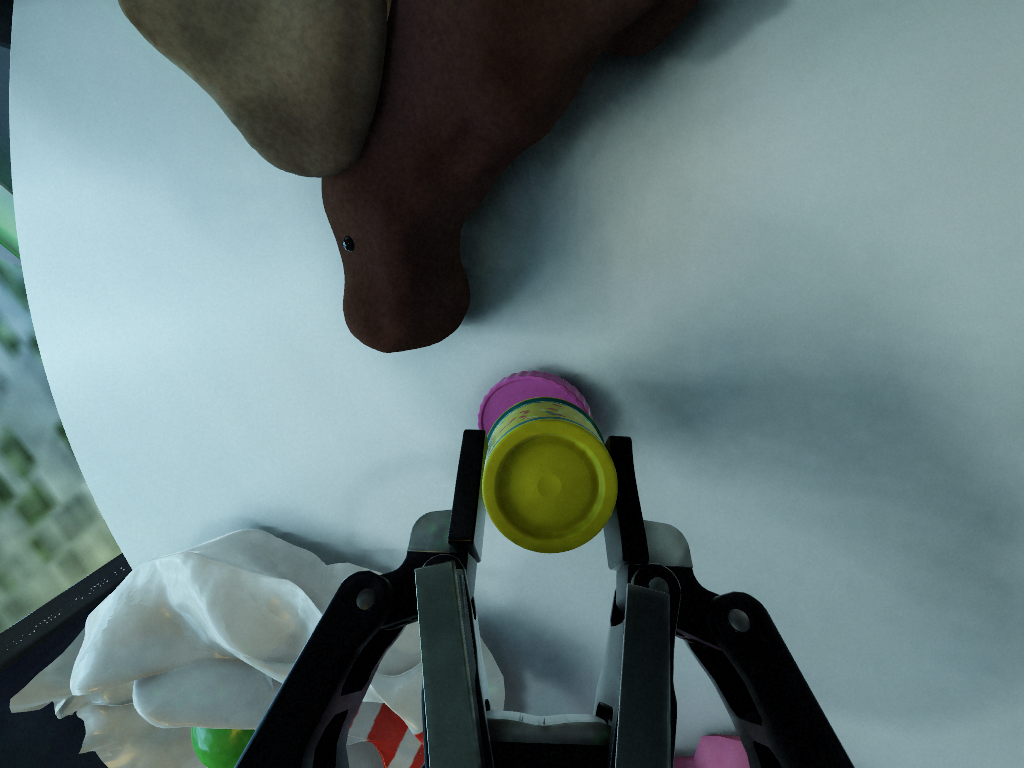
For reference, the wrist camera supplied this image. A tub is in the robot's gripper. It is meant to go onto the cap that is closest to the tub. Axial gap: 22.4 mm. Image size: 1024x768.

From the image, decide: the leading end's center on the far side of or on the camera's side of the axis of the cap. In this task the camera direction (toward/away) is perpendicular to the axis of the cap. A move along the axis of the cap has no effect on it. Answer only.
Camera's side

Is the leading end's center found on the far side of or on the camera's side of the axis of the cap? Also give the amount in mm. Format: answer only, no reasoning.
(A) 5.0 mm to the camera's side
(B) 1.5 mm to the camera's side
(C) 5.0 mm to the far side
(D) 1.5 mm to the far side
A

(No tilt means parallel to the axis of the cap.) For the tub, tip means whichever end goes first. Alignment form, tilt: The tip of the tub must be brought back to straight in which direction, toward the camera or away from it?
The tip must be brought back 27° toward the camera.

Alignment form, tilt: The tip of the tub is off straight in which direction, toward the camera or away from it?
The tip is off straight by 27° away from the camera.
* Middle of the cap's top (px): (533, 428)
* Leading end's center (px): (543, 455)
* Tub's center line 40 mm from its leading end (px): (548, 480)
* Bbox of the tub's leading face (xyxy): [484, 396, 604, 514]
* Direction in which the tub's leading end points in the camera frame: [0.05, 0.00, 1.00]
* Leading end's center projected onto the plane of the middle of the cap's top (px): (554, 427)
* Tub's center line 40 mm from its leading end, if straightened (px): (515, 528)
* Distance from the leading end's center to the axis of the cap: 10.1 mm
